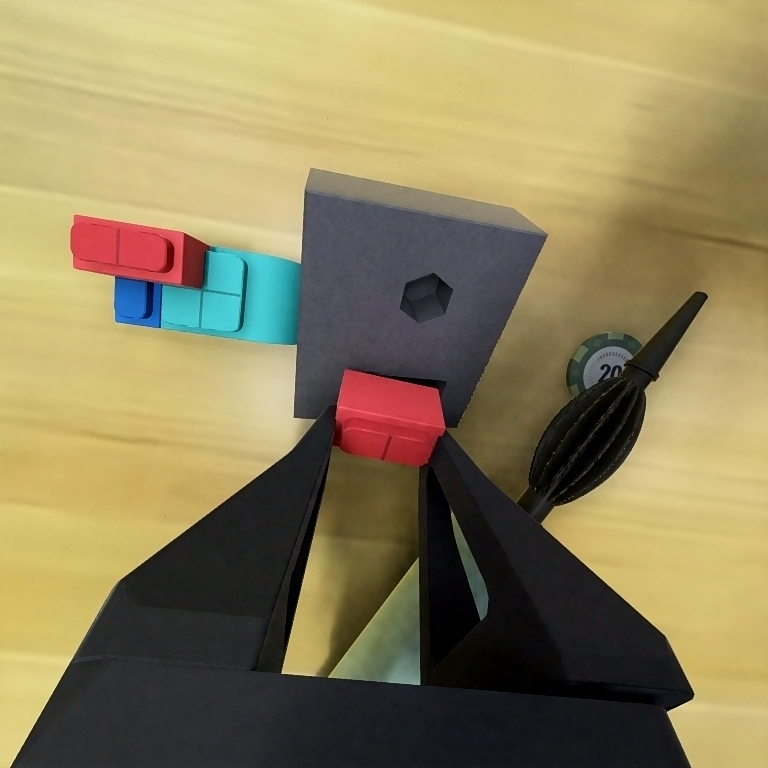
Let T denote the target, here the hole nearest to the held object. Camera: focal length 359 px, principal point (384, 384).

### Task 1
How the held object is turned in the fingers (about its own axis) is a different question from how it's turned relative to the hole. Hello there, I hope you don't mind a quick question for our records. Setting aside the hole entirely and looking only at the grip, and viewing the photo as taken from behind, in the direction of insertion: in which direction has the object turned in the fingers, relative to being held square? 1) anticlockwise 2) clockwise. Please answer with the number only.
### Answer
2
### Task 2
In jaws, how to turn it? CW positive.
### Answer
-3°
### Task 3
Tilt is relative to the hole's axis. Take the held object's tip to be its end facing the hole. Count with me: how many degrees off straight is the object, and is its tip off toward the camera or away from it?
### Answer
7 degrees, away from the camera.
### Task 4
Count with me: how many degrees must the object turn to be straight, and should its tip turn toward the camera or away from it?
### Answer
7 degrees, toward the camera.
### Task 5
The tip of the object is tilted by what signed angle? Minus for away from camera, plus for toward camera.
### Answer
-7°
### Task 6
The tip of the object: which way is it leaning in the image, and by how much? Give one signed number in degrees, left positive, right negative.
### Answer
-6°
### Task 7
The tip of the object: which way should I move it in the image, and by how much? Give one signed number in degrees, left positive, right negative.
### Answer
6°
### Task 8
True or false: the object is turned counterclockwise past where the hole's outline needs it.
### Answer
False
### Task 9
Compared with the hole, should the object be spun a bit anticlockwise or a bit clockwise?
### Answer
anticlockwise
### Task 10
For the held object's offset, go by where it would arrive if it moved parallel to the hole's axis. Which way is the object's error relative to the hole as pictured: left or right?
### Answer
Left
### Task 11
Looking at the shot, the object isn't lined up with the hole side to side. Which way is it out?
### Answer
Left
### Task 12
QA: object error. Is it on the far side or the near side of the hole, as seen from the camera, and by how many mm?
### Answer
Near side, 5.0 mm
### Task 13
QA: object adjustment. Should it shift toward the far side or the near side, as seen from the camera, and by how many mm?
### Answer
Far side, 5.0 mm
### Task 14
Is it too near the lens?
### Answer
Yes
